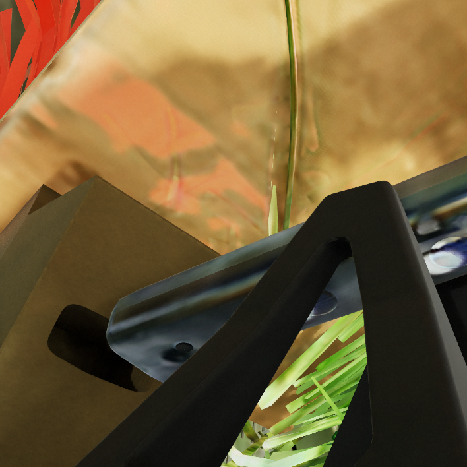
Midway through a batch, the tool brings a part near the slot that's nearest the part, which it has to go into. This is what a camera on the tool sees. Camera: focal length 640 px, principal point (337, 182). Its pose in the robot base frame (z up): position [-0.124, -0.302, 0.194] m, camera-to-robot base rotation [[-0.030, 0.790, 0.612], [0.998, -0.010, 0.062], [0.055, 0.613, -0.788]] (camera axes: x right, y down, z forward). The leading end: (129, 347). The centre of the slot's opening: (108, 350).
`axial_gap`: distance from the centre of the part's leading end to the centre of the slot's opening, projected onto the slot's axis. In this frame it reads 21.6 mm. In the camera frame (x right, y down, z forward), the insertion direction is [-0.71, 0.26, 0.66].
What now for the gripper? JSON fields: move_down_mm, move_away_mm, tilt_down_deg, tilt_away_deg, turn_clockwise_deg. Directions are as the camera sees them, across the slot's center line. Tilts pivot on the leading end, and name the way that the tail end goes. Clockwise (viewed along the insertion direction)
{"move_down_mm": -0.2, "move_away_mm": 5.4, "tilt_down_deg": 4, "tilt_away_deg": -25, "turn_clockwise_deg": -1}
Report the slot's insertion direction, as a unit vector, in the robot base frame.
[0.63, -0.67, -0.39]
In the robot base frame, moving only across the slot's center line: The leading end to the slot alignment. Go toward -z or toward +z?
-z
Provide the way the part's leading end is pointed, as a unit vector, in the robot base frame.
[0.43, -0.90, -0.07]
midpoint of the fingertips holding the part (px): (400, 237)
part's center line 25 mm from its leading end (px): (218, 321)
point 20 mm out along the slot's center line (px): (145, 343)
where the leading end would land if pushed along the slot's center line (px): (89, 354)
